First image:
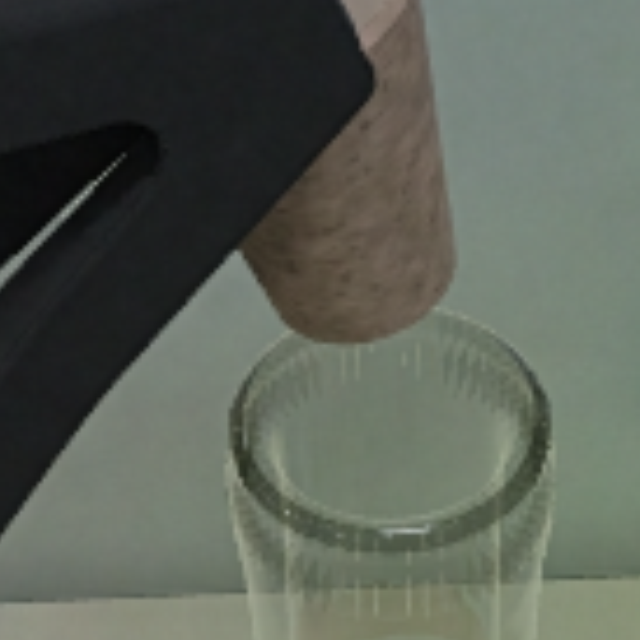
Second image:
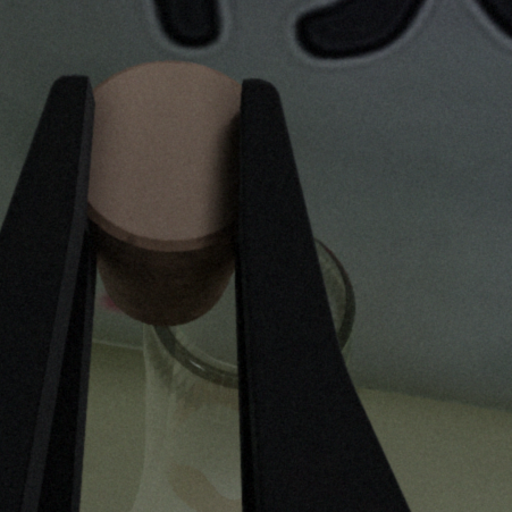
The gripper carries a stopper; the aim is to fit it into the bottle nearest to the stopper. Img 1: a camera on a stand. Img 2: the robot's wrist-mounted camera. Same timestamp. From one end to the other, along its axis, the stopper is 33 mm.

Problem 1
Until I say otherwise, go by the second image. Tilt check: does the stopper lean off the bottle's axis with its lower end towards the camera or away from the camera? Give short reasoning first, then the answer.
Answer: Lower end at (165, 267)
30 mm back along its center line: (170, 163)
If it were straight, that would be at (168, 116)
The difference has a component of 42.5 px towards the camera
At about 7.09 px/mm, that's 42.5 / 7.09 = 6.0 mm
Its top leans asin(6.0 / 30) = 12° that way, so its lower end points away from the camera
=> Away

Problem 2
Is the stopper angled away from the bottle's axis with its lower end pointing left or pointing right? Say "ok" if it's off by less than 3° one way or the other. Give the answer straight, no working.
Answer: ok

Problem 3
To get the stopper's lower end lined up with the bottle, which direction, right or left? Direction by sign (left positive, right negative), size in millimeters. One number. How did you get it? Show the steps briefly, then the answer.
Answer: Lower end at (165, 267), bottle at (253, 293)
Gap along the axis ≈ 5.0 mm
Pushed straight in, it lands at (164, 288)
Its miss has a component of 88.4 px left
Scale that way ≈ 7.53 px/mm
Offset = 88.4 / 7.53 = 11.7 mm
=> -11.7
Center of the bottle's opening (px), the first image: (389, 412)
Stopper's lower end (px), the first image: (364, 276)
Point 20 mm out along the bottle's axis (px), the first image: (383, 246)
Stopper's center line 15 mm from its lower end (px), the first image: (322, 158)
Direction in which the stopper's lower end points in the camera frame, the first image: [0.28, 0.60, 0.75]
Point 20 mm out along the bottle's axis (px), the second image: (264, 204)
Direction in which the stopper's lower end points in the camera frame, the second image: [-0.07, 0.43, 0.90]
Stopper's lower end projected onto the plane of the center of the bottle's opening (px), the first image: (365, 315)

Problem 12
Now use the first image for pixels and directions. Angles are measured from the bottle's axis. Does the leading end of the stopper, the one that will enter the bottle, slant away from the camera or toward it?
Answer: away

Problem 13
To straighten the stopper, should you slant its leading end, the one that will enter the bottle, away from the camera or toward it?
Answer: toward
